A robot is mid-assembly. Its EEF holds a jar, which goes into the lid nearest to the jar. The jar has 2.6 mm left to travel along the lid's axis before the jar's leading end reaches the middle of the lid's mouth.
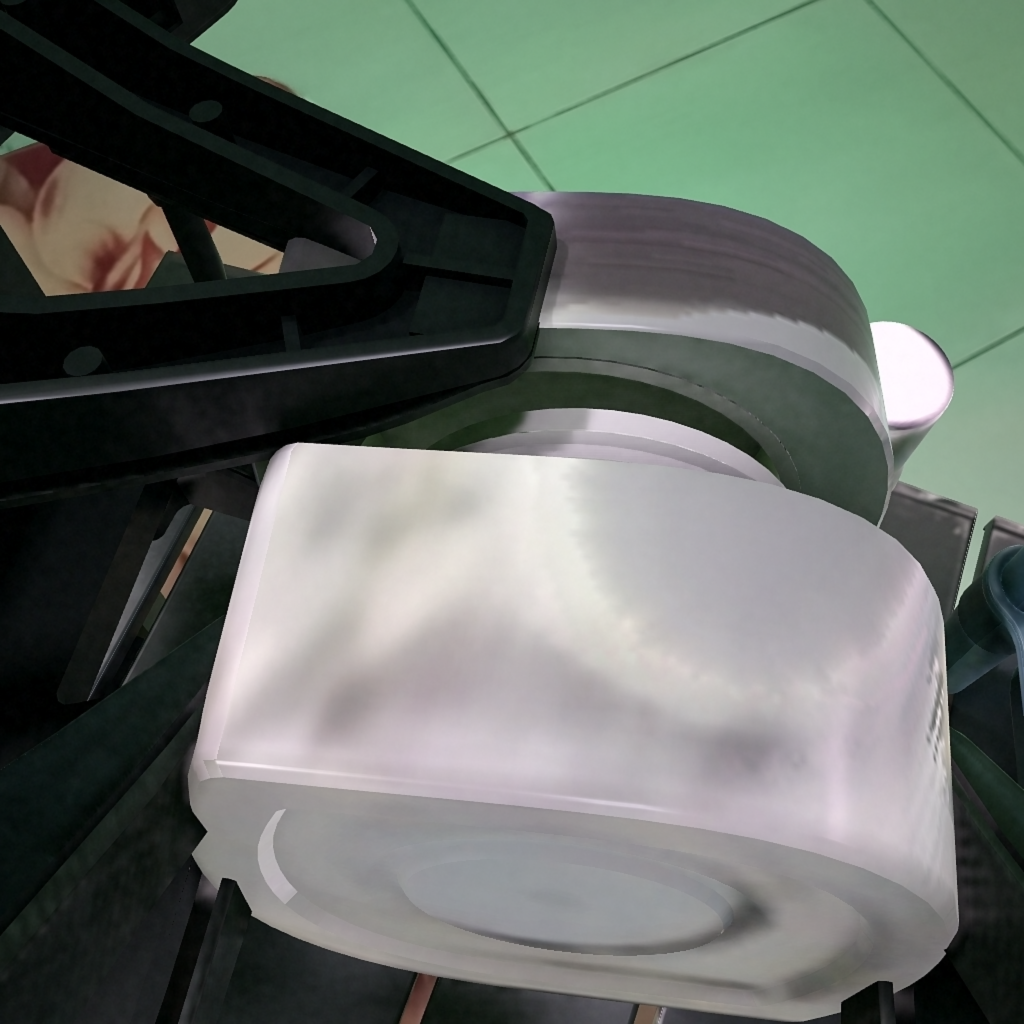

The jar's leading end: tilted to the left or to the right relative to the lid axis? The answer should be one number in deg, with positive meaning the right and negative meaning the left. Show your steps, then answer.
Leading end at (595, 538)
30 mm back along its center line: (559, 882)
If it were straight, that would be at (582, 887)
The difference has a component of 23.1 px to the left
At about 13.7 px/mm, that's 23.1 / 13.7 = 1.7 mm
Its back end leans asin(1.7 / 30) = 3° that way, so its leading end points to the right
Answer: 3

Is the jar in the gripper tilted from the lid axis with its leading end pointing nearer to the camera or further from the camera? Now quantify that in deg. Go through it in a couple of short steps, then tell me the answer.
Leading end at (595, 538)
30 mm back along its center line: (559, 882)
If it were straight, that would be at (582, 887)
The difference has a component of 2.8 px nearer to the camera
At about 3.73 px/mm, that's 2.8 / 3.73 = 0.8 mm
Its back end leans asin(0.8 / 30) = 2° that way, so its leading end points further from the camera
Answer: Further, 2°

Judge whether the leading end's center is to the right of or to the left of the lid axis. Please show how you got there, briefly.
Leading end at (595, 538), lid at (563, 511)
Gap along the axis ≈ 2.6 mm
Pushed straight in, it lands at (596, 513)
Its miss has a component of 32.8 px to the right
Scale that way ≈ 11.32 px/mm
Offset = 32.8 / 11.32 = 2.9 mm
Answer: Right
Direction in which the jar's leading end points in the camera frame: [0.13, -0.82, 0.56]
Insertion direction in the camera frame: [0.07, -0.84, 0.54]
